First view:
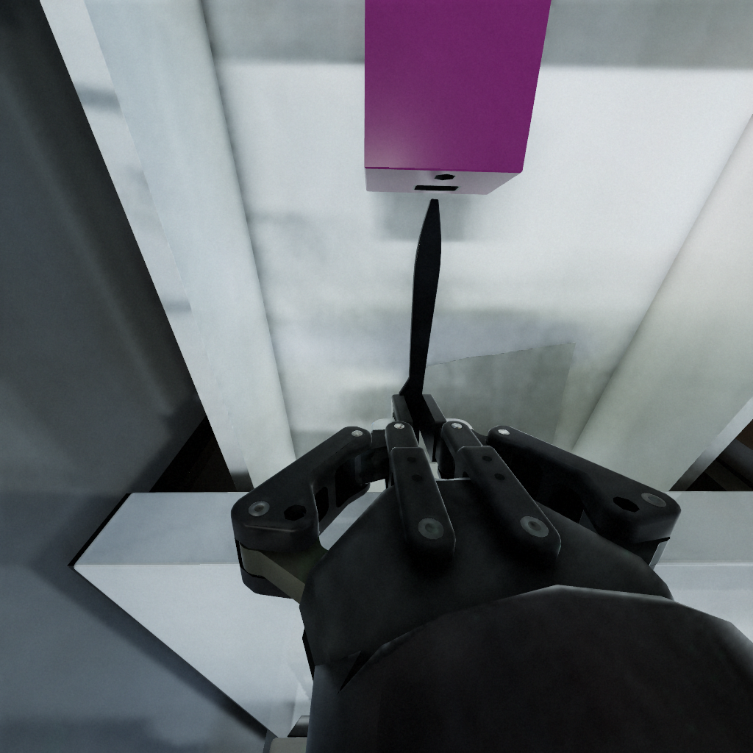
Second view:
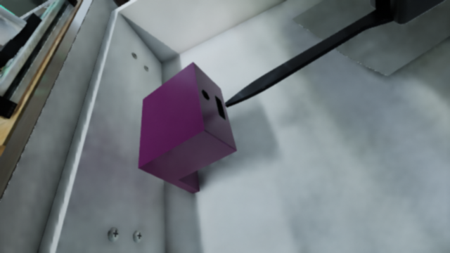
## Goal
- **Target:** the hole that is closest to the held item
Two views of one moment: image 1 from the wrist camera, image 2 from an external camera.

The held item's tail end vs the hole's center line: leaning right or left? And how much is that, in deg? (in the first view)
1 degree left
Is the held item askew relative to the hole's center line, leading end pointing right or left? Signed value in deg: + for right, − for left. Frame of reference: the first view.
1
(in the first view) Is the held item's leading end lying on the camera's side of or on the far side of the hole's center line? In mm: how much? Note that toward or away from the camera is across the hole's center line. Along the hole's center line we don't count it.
0 mm
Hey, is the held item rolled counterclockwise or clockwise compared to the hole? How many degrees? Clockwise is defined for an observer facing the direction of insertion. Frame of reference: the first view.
13 degrees clockwise
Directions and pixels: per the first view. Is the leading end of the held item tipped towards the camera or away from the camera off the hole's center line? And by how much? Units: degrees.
1 degree away
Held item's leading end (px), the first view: [434, 199]
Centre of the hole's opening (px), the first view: [435, 188]
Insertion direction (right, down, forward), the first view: [0.02, -0.94, -0.35]
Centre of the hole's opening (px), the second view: [220, 107]
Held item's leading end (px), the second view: [225, 105]
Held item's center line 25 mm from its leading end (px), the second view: [256, 86]
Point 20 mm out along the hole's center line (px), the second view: [244, 93]
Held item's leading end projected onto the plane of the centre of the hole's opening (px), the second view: [220, 108]
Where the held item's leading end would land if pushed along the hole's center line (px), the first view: [434, 188]
